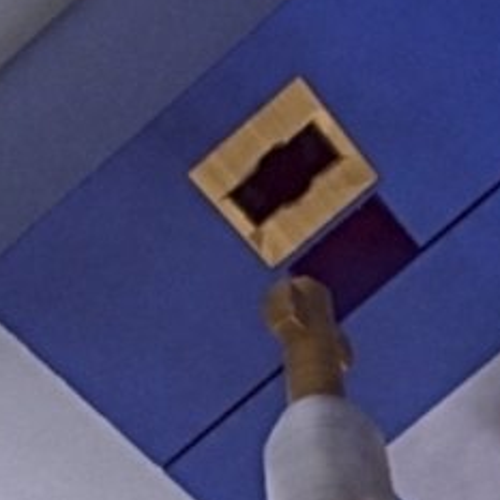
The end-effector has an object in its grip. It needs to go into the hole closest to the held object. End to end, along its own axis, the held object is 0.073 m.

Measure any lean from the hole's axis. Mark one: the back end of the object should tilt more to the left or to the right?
right
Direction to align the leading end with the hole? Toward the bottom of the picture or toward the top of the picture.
Up
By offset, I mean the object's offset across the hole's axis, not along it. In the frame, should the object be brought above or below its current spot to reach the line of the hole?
Above
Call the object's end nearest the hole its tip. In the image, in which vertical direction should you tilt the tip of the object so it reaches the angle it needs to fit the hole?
Down
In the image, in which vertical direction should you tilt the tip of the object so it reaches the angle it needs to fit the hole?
Down
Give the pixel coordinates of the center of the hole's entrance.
(285, 176)
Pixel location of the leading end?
(301, 286)
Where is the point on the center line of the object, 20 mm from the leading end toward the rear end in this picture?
(317, 396)
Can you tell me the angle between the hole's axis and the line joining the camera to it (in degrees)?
28°
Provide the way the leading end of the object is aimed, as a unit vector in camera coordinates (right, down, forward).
[-0.05, -0.65, 0.76]
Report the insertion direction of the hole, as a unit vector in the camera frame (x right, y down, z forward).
[-0.29, -0.52, 0.81]
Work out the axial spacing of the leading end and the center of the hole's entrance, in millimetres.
18 mm
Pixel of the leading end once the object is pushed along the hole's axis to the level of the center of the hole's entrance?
(256, 224)
